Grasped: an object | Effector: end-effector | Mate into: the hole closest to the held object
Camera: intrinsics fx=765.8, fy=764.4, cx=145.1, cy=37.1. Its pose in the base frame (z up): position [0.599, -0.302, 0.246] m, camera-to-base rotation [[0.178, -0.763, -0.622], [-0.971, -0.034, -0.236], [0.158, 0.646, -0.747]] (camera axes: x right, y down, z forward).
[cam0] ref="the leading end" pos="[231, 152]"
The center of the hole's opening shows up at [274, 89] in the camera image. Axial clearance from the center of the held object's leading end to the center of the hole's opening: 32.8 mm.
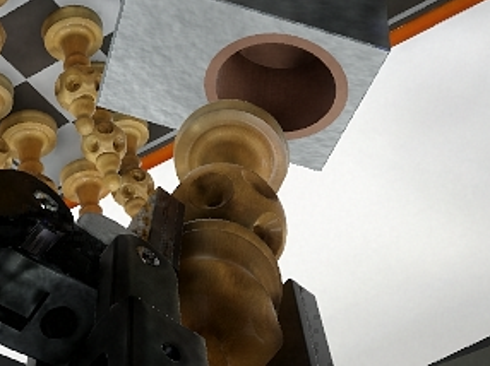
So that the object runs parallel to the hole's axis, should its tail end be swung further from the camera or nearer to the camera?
Further
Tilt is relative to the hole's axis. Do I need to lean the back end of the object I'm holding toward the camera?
No.
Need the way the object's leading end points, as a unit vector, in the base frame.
[-0.41, -0.37, -0.84]
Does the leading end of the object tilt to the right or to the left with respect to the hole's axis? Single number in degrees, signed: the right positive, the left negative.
-1
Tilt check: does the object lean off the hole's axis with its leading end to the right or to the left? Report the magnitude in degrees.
1° left
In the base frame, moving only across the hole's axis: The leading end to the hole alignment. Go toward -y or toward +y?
-y
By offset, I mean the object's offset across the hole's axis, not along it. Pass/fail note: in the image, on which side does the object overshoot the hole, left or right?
Left
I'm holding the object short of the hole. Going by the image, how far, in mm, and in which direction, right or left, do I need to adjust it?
11.9 mm, right
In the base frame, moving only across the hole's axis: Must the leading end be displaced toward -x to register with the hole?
No
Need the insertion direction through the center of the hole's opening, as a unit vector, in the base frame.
[0.02, -0.34, -0.94]
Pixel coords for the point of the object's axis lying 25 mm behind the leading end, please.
[227, 184]
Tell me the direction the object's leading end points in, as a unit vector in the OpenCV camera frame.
[0.15, -0.21, 0.97]
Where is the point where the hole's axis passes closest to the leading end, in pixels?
[269, 159]
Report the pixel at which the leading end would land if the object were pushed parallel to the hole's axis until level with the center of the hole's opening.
[240, 84]
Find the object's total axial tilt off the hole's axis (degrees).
25
